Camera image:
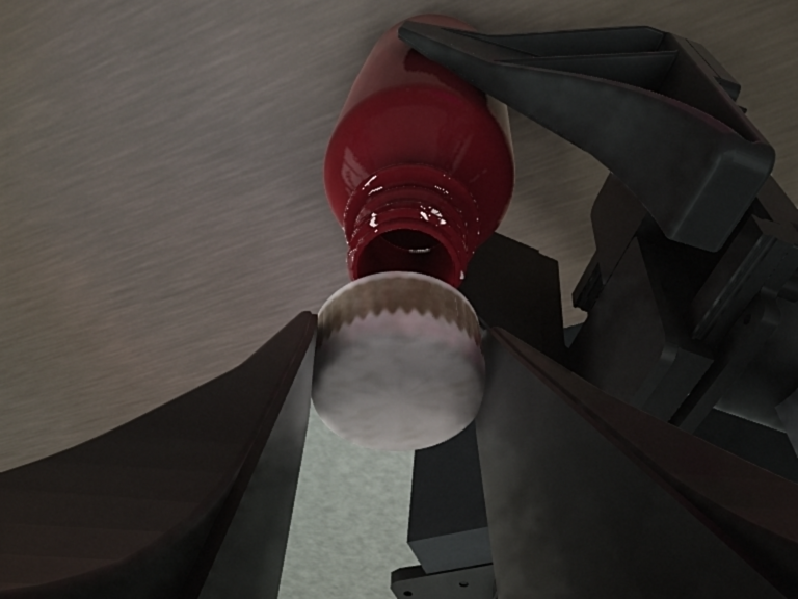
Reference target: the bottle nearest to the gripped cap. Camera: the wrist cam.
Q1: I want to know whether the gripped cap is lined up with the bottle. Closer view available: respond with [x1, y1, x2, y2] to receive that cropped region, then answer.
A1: [200, 120, 530, 450]
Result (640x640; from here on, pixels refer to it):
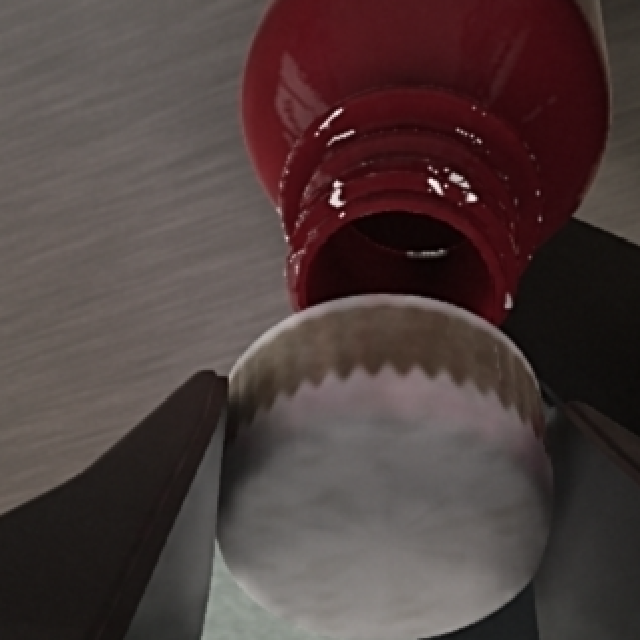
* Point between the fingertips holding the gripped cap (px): [373, 419]
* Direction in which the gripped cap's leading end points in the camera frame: [-0.03, -0.63, 0.78]
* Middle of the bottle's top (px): [399, 294]
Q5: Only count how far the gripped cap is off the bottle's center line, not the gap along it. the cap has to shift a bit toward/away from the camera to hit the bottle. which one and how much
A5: away, 4 mm
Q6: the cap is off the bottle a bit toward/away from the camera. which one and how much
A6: toward, 4 mm
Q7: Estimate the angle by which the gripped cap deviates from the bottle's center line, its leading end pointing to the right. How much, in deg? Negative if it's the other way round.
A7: -7
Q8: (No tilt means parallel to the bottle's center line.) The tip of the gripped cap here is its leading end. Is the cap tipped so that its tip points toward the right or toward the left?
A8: Its tip points toward the left.
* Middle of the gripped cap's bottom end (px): [381, 420]
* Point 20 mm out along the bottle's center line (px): [385, 398]
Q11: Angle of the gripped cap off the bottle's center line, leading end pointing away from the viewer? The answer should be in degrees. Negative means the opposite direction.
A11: -4
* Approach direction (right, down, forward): [0.08, -0.56, 0.82]
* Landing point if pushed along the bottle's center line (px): [403, 263]
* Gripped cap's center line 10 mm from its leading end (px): [384, 497]
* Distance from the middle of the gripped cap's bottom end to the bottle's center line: 0.4 cm
